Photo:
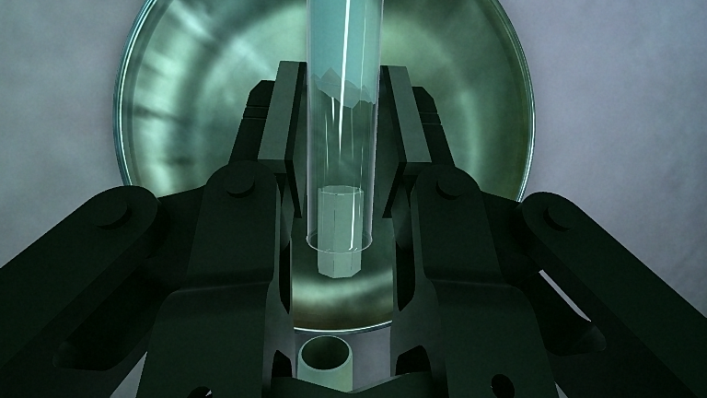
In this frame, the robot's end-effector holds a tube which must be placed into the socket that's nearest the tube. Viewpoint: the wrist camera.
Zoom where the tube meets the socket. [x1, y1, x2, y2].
[180, 38, 540, 398]
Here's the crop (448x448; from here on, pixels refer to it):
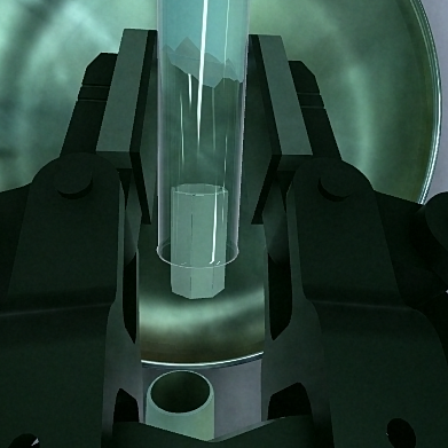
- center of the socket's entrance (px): (180,390)
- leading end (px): (197,285)
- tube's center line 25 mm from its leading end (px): (199,193)
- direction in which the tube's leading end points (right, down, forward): [-0.03, 0.97, 0.24]
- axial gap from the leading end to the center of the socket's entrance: 28.9 mm
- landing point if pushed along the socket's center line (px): (194,382)
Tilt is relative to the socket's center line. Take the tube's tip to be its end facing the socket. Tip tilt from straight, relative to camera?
3.9° away from the camera.
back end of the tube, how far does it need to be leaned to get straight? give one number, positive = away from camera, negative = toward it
+3.9°
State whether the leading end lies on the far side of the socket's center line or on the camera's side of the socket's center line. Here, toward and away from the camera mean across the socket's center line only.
far side
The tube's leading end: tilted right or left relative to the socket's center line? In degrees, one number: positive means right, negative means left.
+0.2
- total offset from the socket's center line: 4.8 mm
